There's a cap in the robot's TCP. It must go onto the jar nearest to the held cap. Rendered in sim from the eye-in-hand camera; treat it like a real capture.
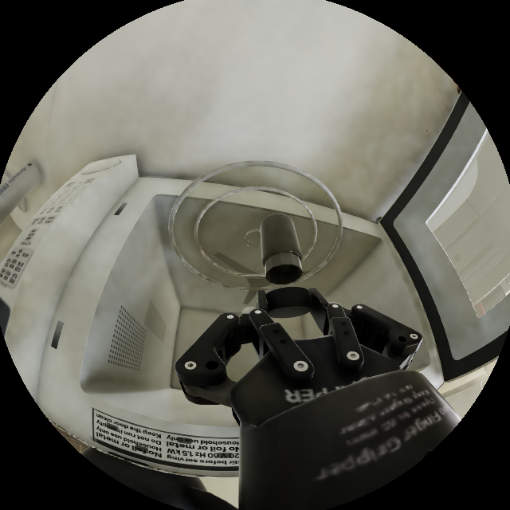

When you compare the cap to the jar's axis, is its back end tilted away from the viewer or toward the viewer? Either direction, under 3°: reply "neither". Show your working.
If it were straight, the cap would be seen about 64° from end-on
It's seen about 70° from end-on
Its back end leans 70 - 64 = 6° away from the viewer, so its leading end points toward the viewer
Final answer: away
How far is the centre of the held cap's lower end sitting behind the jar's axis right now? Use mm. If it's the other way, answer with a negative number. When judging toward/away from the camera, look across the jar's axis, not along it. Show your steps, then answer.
Leading end at (287, 295), jar at (284, 275)
Gap along the axis ≈ 21.3 mm
Pushed straight on, it lands at (284, 276)
Its miss has a component of 0.8 px away from the viewer
Scale that way ≈ 0.55 px/mm
Offset = 0.8 / 0.55 = 1.5 mm
Final answer: 1.5
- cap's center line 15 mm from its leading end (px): (288, 310)
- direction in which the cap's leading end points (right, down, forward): [-0.02, -0.83, 0.55]
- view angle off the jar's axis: 57°
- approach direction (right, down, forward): [-0.02, -0.77, 0.64]
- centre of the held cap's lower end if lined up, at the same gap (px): (286, 294)
